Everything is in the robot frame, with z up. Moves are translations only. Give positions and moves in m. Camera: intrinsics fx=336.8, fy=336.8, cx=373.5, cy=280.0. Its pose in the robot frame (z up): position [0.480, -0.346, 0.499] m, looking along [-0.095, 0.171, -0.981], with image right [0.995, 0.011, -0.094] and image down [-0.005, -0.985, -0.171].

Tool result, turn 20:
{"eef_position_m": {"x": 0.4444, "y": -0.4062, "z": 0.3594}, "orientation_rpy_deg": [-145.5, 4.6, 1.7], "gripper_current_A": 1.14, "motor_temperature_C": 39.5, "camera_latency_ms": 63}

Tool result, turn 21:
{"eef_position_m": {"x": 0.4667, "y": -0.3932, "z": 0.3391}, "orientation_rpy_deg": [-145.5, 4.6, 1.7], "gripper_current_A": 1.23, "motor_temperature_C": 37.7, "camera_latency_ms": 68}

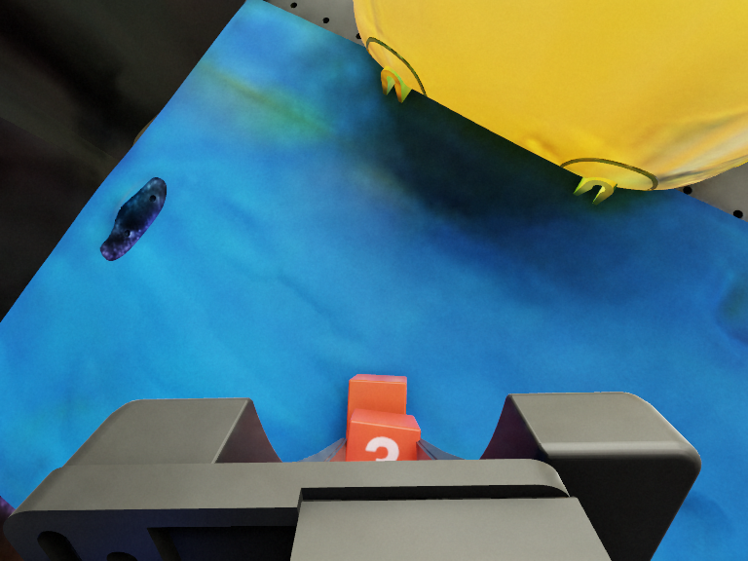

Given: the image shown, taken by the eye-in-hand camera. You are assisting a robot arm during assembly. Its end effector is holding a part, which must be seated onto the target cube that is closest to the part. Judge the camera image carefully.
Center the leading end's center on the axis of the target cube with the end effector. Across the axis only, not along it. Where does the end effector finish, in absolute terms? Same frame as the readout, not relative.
{"x": 0.4641, "y": -0.3789, "z": 0.3391}
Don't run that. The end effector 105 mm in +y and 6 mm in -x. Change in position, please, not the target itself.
{"x": -0.0060, "y": 0.1050, "z": 0.0000}
